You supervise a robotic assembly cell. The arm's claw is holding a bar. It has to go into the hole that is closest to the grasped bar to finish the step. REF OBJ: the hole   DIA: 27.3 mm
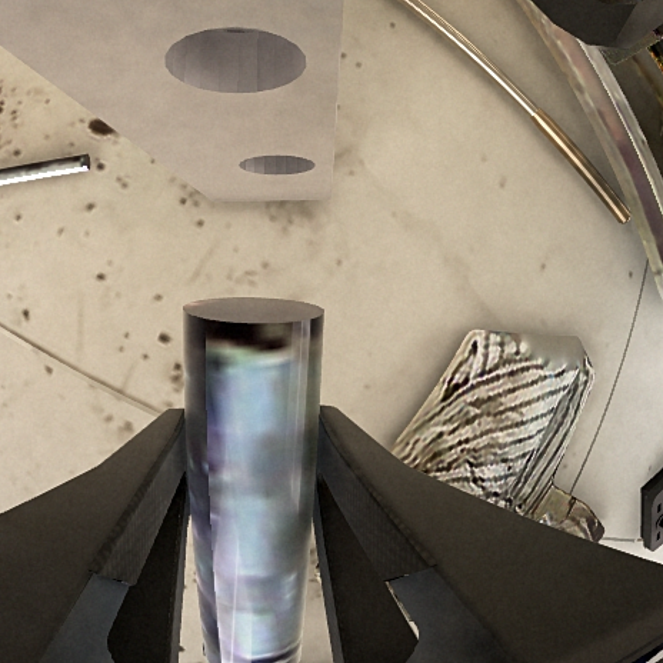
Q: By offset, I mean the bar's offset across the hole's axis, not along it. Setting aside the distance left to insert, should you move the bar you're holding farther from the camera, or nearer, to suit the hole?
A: Nearer
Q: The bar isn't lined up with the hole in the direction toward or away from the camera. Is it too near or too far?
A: Too far
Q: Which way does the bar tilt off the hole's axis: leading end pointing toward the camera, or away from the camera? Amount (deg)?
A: 7 degrees toward
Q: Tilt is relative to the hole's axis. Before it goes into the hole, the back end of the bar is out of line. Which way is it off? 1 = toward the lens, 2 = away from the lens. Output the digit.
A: 2
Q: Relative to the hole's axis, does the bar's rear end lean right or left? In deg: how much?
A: 1 degree left
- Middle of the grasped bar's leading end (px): (253,308)
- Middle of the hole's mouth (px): (235,64)
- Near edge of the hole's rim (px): (234,27)
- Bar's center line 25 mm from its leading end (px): (251,428)
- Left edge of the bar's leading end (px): (182,306)
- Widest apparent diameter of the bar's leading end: 141 px
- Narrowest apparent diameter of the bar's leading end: 26 px
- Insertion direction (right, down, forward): [0.00, -1.00, 0.09]
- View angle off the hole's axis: 62 degrees
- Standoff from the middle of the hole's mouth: 46.4 mm
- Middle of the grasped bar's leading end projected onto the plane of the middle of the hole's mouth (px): (255,78)
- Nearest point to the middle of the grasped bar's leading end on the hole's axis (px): (230,310)
